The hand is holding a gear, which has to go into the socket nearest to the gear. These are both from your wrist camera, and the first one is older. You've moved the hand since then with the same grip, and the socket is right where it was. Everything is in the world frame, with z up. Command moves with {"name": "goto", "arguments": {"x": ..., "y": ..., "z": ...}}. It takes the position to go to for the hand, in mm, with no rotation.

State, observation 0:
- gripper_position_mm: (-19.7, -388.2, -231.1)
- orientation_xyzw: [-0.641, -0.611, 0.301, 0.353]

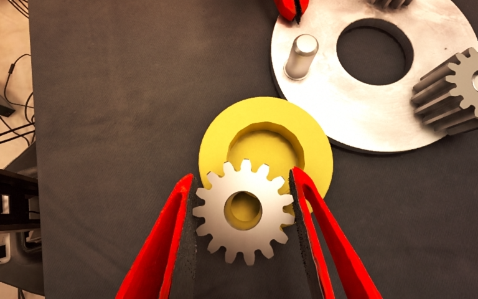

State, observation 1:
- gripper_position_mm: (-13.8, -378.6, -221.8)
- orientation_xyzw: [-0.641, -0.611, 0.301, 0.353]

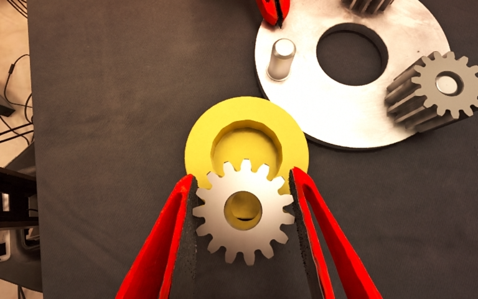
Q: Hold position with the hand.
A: {"name": "goto", "arguments": {"x": -13.8, "y": -378.6, "z": -221.8}}
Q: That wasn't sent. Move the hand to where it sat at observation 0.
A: {"name": "goto", "arguments": {"x": -19.7, "y": -388.2, "z": -231.1}}
